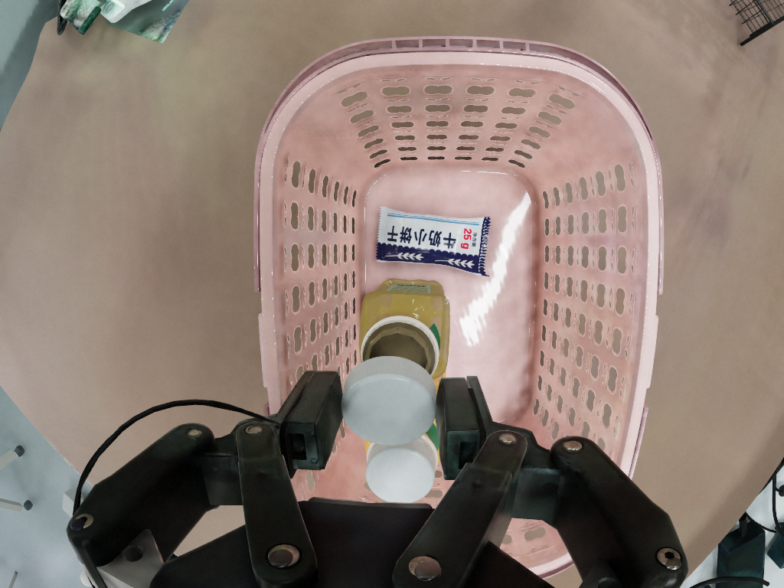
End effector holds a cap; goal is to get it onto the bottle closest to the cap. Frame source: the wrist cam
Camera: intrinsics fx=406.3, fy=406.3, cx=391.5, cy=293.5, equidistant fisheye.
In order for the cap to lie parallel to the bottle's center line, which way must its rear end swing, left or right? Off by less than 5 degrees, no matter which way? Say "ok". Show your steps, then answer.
Leading end at x=389, y=393
10 mm back along its center line: x=388, y=409
If it were straight, that would be at x=387, y=402
The difference has a component of 2.9 px right
At about 2.52 px/mm, that's 2.9 / 2.52 = 1.2 mm
Its rear end leans asin(1.2 / 10) = 7° that way, so its leading end points left
Answer: Left

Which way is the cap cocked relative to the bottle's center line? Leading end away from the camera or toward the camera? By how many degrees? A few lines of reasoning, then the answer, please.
Leading end at x=389, y=393
10 mm back along its center line: x=388, y=409
If it were straight, that would be at x=387, y=402
The difference has a component of 6.4 px away from the camera
At about 2.28 px/mm, that's 6.4 / 2.28 = 2.8 mm
Its rear end leans asin(2.8 / 10) = 16° that way, so its leading end points toward the camera
Answer: 16 degrees toward

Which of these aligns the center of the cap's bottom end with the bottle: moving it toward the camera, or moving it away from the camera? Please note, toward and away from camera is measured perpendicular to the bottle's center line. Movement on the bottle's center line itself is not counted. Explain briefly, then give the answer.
Leading end at x=389, y=393, bottle at x=397, y=362
Gap along the axis ≈ 34.4 mm
Pushed straight on, it lands at x=396, y=369
Its miss has a component of 6.3 px away from the camera
Scale that way ≈ 1.9 px/mm
Offset = 6.3 / 1.9 = 3.3 mm
Answer: Toward

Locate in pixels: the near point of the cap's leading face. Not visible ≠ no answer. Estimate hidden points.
x=402, y=357

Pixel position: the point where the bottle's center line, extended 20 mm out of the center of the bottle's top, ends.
x=393, y=375

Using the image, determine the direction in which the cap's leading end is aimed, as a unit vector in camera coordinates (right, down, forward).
[0.05, -0.42, 0.91]
